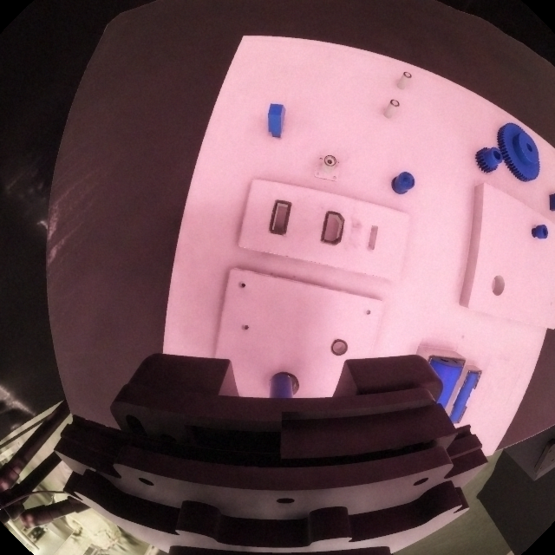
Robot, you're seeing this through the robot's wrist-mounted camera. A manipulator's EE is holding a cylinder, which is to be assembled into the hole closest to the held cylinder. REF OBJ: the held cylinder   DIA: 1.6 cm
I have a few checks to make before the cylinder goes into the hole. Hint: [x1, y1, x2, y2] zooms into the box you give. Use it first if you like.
[230, 330, 330, 430]
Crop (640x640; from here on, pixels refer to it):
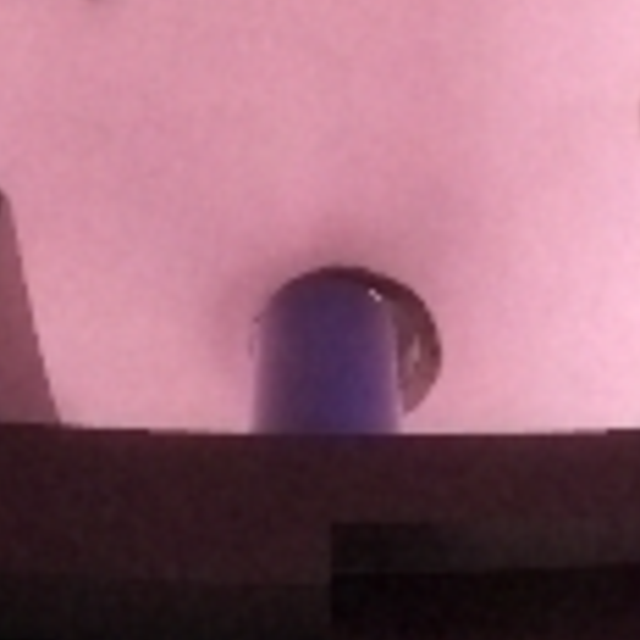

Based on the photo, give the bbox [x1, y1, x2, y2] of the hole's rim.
[274, 286, 418, 411]

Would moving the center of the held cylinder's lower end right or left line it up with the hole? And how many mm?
Right, 3 mm

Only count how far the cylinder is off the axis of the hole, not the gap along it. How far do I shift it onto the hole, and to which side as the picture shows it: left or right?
3 mm to the right

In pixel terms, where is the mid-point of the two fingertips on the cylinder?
(316, 484)

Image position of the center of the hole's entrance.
(346, 350)

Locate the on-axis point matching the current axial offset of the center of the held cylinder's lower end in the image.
(345, 359)

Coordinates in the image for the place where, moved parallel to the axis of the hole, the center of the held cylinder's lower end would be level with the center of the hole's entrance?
(325, 326)

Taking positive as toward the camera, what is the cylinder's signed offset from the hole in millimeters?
+3 mm

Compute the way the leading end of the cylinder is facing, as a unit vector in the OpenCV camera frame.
[0.01, -0.09, 1.00]

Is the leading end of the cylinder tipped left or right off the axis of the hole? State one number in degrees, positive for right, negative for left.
-4
